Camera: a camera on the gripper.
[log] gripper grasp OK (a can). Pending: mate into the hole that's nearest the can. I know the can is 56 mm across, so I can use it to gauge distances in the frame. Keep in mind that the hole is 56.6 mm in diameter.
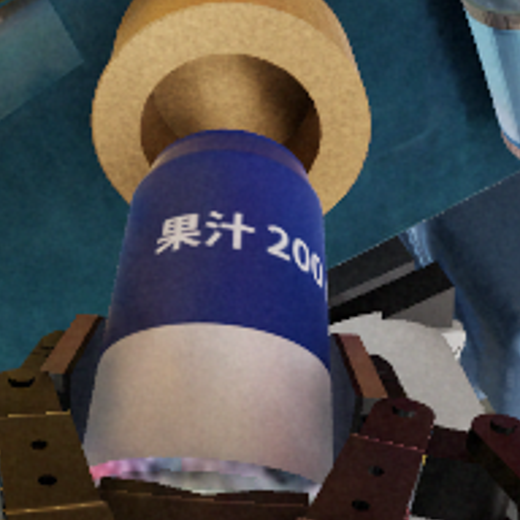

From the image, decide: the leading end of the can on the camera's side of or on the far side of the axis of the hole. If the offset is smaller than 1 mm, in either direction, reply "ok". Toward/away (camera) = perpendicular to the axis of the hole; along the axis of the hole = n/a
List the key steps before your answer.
Leading end at [228, 191], hole at [230, 136]
Gap along the axis ≈ 13.7 mm
Pushed straight in, it lands at [229, 166]
Its miss has a component of 29.5 px away from the camera
Scale that way ≈ 2.68 px/mm
Offset = 29.5 / 2.68 = 11.0 mm
Answer: Far side
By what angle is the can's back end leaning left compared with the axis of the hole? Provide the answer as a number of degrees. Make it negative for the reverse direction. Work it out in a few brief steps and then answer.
Leading end at [228, 191]
50 mm back along its center line: [217, 331]
If it were straight, that would be at [221, 311]
The difference has a component of 2.0 px left
At about 4.03 px/mm, that's 2.0 / 4.03 = 0.5 mm
Its back end leans asin(0.5 / 50) = 1° that way, so its leading end points right
Answer: 1
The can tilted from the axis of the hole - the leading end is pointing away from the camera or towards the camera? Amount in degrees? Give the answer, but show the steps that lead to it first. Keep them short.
Leading end at [228, 191]
50 mm back along its center line: [217, 331]
If it were straight, that would be at [221, 311]
The difference has a component of 22.4 px away from the camera
At about 2.72 px/mm, that's 22.4 / 2.72 = 8.2 mm
Its back end leans asin(8.2 / 50) = 9° that way, so its leading end points towards the camera
Answer: Towards, 9°
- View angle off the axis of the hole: 31°
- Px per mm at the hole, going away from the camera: 2.8
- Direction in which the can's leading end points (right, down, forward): [0.08, -0.75, 0.66]
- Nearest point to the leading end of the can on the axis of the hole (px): [228, 160]
